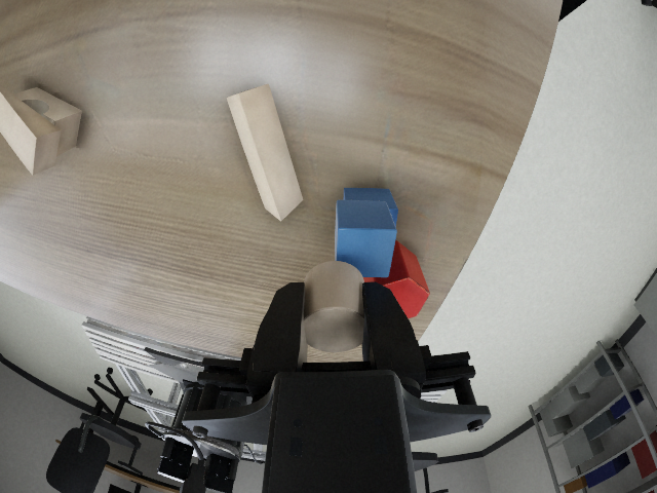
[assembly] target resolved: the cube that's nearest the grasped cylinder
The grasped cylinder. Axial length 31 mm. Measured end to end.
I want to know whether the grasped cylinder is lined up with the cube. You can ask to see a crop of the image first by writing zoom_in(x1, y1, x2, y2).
zoom_in(240, 190, 470, 420)
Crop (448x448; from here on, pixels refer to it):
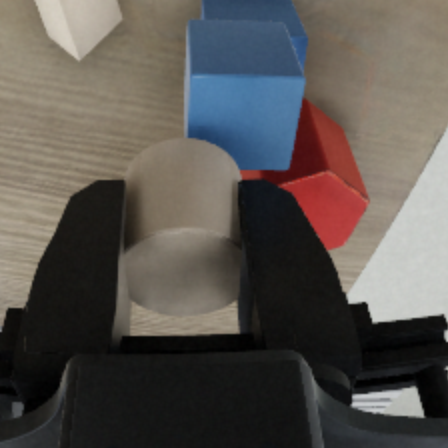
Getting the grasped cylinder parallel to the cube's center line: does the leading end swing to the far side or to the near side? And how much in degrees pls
1° to the near side
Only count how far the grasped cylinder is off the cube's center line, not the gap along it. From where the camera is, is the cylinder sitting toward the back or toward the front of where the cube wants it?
back
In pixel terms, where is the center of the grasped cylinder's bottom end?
[183, 183]
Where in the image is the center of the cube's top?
[243, 126]
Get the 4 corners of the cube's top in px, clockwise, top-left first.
[189, 74], [307, 77], [289, 172], [184, 170]
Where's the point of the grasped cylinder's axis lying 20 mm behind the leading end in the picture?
[183, 241]
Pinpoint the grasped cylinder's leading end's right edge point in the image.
[241, 178]
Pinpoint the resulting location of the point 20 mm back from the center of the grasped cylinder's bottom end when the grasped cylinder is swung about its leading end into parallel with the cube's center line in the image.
[184, 242]
